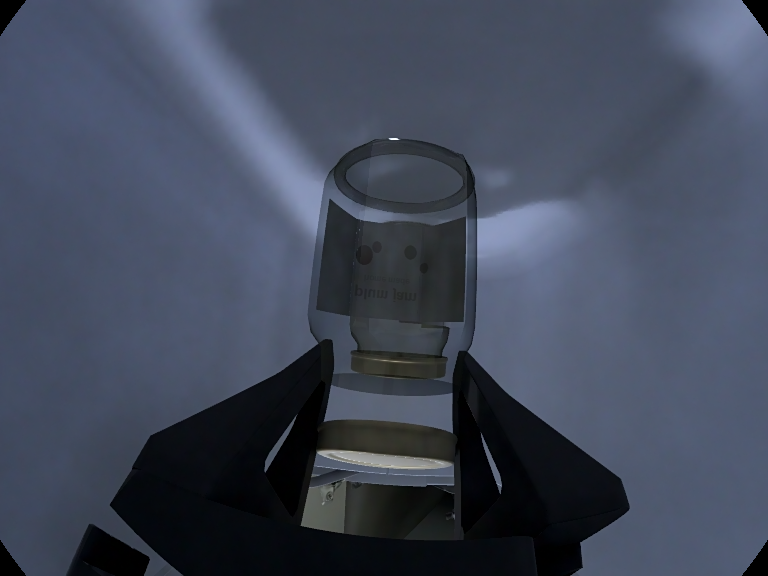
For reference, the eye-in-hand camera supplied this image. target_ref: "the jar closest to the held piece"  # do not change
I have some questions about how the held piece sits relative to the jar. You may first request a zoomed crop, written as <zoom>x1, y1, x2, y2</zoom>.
<zoom>290, 280, 540, 530</zoom>
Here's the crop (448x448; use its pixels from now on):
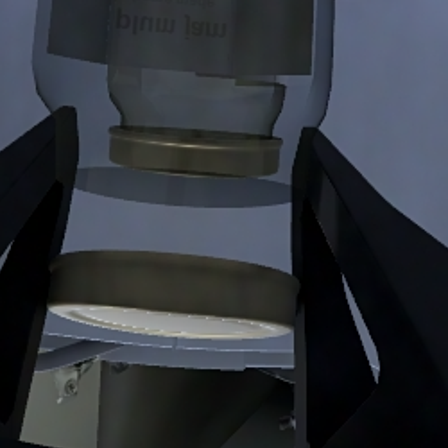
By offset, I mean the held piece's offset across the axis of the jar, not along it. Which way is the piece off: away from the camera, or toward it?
away
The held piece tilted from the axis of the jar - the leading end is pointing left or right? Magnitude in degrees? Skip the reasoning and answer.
right, 1 degree
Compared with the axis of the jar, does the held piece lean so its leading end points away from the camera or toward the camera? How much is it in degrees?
away, 28 degrees
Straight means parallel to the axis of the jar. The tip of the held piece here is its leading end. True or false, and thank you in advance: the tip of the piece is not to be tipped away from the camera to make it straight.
True
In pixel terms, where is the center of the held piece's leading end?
(174, 279)
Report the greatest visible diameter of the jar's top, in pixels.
252 px
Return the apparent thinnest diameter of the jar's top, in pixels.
37 px
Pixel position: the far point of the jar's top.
(181, 169)
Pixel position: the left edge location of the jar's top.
(56, 172)
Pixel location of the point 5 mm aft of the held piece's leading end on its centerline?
(171, 304)
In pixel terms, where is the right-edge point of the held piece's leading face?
(297, 286)
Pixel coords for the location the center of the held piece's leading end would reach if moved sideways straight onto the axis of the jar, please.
(170, 303)
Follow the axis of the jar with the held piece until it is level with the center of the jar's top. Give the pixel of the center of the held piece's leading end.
(182, 173)
